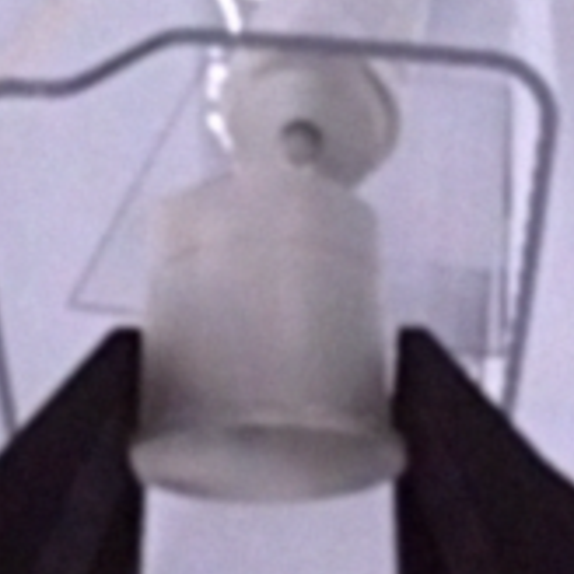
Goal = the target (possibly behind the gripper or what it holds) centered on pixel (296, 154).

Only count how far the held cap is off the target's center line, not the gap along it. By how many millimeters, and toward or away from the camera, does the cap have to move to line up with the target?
3 mm away from the camera.

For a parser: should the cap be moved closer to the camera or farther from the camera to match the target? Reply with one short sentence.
It should be moved farther from the camera.

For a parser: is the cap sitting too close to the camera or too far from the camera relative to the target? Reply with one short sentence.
It is too close to the camera.

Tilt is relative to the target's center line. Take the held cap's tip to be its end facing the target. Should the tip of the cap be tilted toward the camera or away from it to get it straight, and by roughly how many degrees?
Away from the camera, 25°

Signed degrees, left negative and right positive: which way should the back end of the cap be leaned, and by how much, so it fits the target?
-18°

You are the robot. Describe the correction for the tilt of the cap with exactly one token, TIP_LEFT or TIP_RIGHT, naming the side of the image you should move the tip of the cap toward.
TIP_RIGHT
